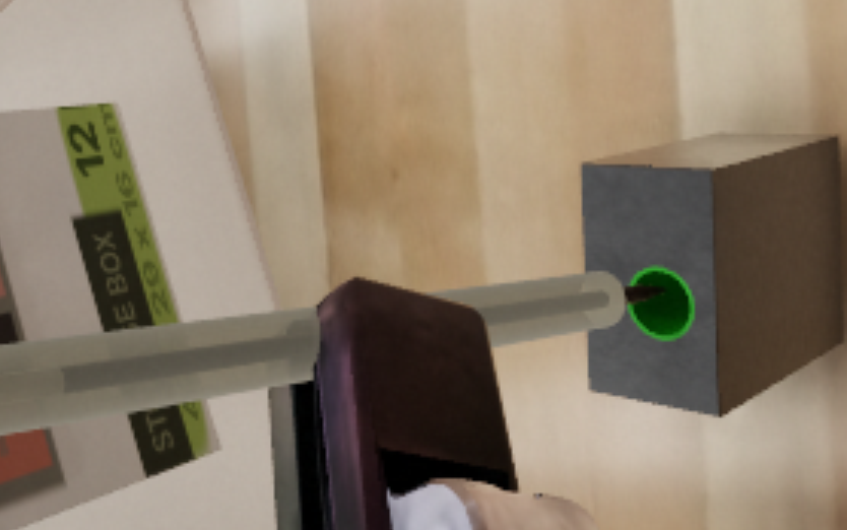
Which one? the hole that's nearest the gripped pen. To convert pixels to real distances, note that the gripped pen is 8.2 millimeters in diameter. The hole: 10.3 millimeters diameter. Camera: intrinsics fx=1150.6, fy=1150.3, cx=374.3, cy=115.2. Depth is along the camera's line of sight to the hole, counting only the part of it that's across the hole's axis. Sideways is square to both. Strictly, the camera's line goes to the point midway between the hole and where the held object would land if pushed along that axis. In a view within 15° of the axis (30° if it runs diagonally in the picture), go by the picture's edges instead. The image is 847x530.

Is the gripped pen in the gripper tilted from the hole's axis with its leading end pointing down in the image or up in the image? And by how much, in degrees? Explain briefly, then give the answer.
Leading end at (664, 289)
50 mm back along its center line: (440, 323)
If it were straight, that would be at (466, 370)
The difference has a component of 53.3 px up in the image
At about 8.13 px/mm, that's 53.3 / 8.13 = 6.6 mm
Its back end leans asin(6.6 / 50) = 8° that way, so its leading end points down in the image
So: 8° down
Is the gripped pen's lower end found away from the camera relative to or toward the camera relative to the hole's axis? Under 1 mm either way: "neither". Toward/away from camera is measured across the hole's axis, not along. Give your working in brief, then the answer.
Leading end at (664, 289), hole at (660, 303)
Gap along the axis ≈ 0.2 mm
Pushed straight in, it lands at (664, 289)
Its miss has a component of 9.9 px toward the camera
Scale that way ≈ 5.5 px/mm
Offset = 9.9 / 5.5 = 1.8 mm
So: Toward
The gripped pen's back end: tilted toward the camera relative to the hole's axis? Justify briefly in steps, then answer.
If it were straight, the gripped pen would be seen about 32° from end-on
It's seen about 34° from end-on
Its back end leans 34 - 32 = 2° away from the camera, so its leading end points toward the camera
So: No
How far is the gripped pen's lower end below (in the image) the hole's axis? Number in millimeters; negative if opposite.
-1.7
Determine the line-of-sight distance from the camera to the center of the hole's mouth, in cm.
18.9 cm
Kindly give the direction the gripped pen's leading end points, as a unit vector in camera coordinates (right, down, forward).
[0.74, 0.02, 0.68]
